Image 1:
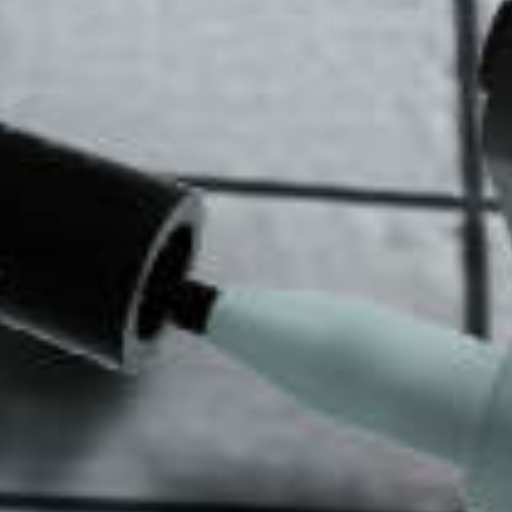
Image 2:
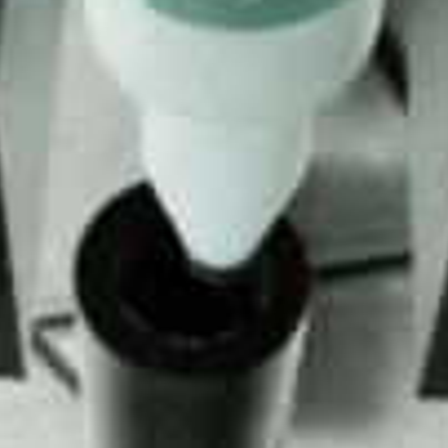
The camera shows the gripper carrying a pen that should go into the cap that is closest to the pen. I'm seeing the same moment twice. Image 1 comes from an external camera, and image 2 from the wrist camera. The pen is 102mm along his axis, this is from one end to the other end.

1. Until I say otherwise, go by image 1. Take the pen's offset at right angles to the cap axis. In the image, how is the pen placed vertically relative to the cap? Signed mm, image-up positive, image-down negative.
-1 mm
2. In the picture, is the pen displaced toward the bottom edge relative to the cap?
Yes
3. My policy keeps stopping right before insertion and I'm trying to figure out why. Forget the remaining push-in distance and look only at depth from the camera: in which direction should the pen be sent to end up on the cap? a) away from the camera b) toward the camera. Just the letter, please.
a
